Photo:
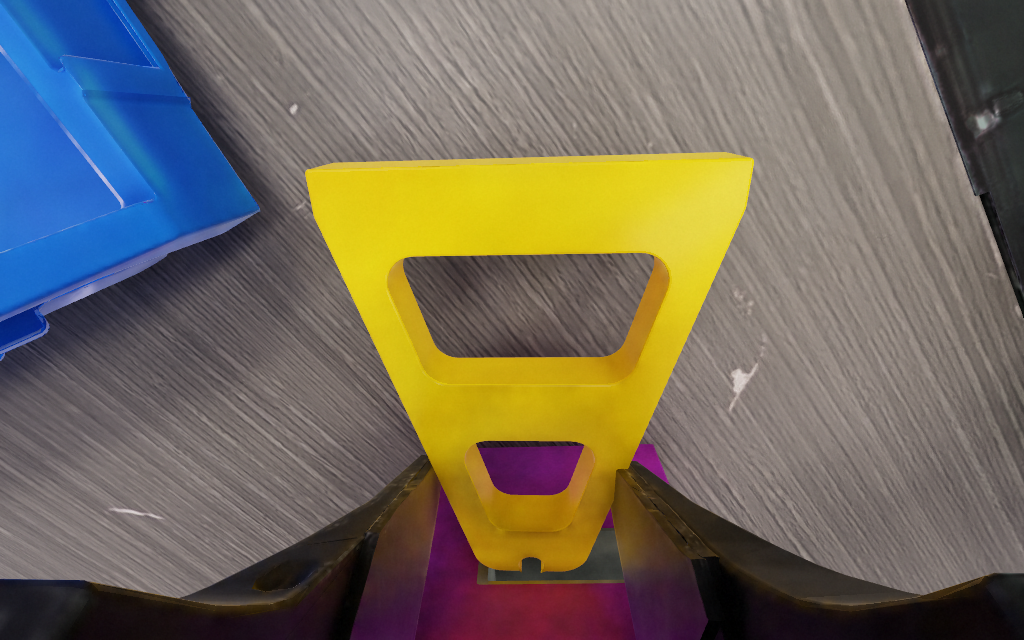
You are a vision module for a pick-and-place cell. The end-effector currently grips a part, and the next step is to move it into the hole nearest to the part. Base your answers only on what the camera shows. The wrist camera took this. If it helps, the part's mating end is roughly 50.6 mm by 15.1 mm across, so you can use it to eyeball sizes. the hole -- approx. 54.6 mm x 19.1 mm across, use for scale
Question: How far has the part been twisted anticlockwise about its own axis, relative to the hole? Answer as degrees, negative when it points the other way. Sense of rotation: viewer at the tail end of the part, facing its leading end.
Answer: -1
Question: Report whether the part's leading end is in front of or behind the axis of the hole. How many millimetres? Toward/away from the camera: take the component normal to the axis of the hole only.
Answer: 1.1 mm in front
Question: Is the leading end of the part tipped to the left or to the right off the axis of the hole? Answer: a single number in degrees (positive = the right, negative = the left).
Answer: -1
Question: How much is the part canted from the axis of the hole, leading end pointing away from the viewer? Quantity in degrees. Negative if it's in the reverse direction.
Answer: 1
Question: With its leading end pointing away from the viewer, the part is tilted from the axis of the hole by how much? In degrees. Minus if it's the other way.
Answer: 1
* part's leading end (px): (531, 552)
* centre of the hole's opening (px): (570, 554)
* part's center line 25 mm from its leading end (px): (530, 496)
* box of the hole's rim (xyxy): [487, 530, 660, 581]
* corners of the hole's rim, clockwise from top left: (491, 532), (645, 530), (660, 579), (487, 581)
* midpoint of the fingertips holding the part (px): (529, 453)
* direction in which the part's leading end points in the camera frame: [0.03, 0.91, 0.41]
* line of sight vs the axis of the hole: 40°
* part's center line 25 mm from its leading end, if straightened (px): (529, 494)
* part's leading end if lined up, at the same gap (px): (570, 550)
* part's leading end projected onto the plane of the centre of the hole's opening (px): (531, 556)
